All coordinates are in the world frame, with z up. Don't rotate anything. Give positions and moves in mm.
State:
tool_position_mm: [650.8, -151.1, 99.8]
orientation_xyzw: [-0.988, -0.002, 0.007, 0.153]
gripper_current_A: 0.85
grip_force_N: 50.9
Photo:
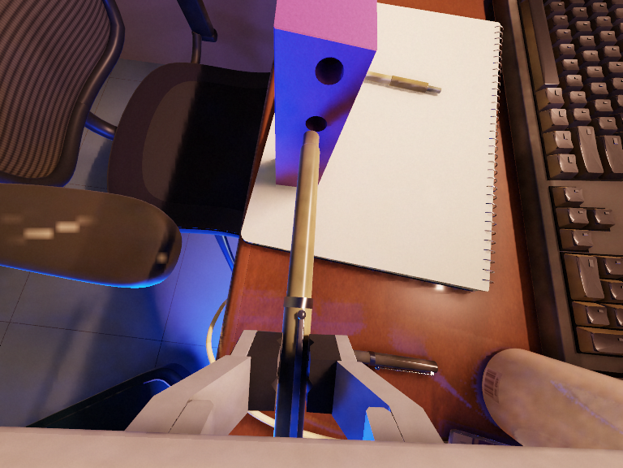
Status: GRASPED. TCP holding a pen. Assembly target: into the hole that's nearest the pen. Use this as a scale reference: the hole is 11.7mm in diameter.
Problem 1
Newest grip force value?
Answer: 50.9 N
